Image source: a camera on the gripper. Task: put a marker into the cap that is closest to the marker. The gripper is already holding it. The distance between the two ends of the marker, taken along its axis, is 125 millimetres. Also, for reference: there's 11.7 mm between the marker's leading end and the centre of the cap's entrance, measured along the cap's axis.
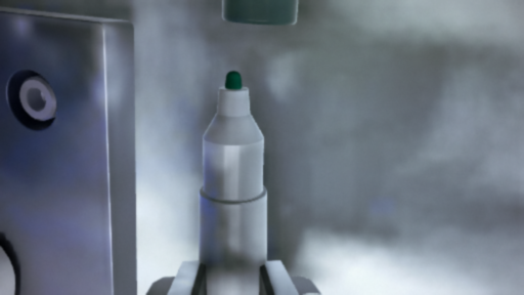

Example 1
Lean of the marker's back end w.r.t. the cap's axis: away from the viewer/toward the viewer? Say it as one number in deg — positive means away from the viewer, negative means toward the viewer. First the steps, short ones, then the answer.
Leading end at (233, 71)
50 mm back along its center line: (232, 259)
If it were straight, that would be at (227, 254)
The difference has a component of 4.7 px toward the viewer
At about 2.06 px/mm, that's 4.7 / 2.06 = 2.3 mm
Its back end leans asin(2.3 / 50) = 3° that way, so its leading end points away from the viewer
Final answer: -3
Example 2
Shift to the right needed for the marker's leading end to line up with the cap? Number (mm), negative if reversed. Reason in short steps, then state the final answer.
Leading end at (233, 71), cap at (259, 21)
Gap along the axis ≈ 11.7 mm
Pushed straight in, it lands at (235, 20)
Its miss has a component of 23.9 px to the left
Scale that way ≈ 4.38 px/mm
Offset = 23.9 / 4.38 = 5.5 mm
Final answer: 5.5
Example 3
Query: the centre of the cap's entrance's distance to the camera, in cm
11.3 cm
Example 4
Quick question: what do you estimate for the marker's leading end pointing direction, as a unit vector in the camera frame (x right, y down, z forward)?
[0.02, -0.96, -0.29]
